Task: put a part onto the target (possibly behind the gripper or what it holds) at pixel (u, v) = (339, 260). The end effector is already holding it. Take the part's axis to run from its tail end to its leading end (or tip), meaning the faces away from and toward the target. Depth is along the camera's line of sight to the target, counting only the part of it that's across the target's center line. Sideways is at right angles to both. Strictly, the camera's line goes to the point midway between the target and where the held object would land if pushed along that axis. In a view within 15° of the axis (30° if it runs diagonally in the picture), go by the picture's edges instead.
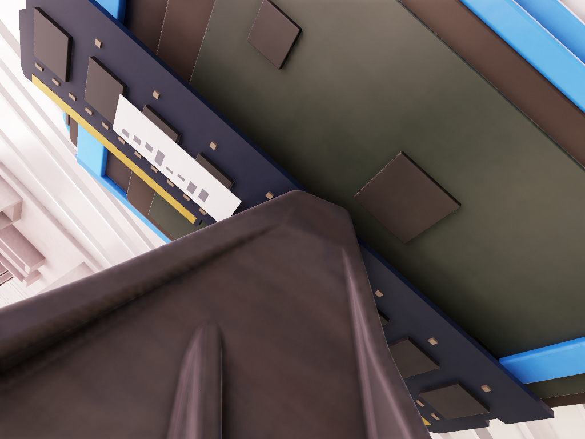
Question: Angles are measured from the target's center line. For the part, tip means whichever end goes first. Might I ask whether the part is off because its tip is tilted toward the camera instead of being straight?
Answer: No

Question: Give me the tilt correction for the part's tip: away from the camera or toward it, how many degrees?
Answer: Toward the camera, 3°

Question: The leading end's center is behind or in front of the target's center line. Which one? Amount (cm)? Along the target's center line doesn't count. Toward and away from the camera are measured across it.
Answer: in front, 0.2 cm

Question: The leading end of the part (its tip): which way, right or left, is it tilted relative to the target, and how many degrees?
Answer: Left, 2°

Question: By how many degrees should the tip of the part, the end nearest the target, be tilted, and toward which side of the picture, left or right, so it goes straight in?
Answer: 2° to the right

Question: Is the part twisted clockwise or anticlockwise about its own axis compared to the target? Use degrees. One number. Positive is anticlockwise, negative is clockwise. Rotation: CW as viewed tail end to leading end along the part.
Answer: -1

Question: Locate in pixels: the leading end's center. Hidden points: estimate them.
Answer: (265, 220)

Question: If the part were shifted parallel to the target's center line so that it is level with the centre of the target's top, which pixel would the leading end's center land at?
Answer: (280, 205)

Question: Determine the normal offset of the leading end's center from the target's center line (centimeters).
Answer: 1.9 cm
